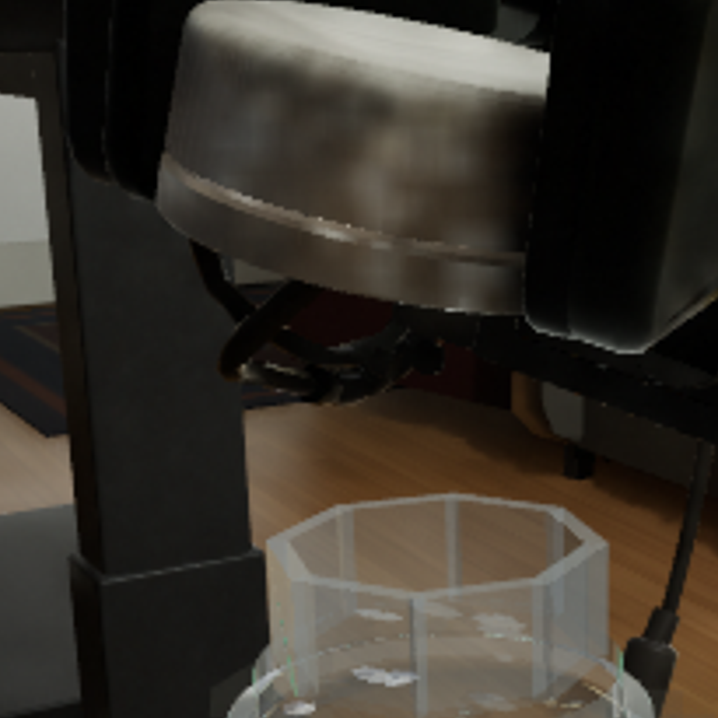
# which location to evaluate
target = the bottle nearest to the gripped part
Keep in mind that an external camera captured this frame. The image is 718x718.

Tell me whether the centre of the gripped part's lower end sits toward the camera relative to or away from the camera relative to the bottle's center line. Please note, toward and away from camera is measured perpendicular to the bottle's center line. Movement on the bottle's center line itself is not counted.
Toward
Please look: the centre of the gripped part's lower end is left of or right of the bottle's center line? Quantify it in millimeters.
2.2 mm left
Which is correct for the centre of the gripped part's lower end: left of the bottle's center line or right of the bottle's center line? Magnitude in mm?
2.2 mm left
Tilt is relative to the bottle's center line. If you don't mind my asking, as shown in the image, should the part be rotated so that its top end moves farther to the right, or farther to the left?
Its top end should move 12° farther to the left.
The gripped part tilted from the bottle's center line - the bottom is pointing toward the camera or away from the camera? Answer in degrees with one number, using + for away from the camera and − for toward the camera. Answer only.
+5
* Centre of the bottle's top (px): [436, 541]
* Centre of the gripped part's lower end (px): [391, 242]
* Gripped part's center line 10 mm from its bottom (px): [420, 78]
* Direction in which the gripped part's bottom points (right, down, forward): [-0.21, 0.91, 0.35]
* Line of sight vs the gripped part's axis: 77 degrees
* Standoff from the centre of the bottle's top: 20.8 mm
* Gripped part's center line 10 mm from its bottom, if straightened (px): [385, 73]
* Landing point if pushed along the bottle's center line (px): [403, 564]
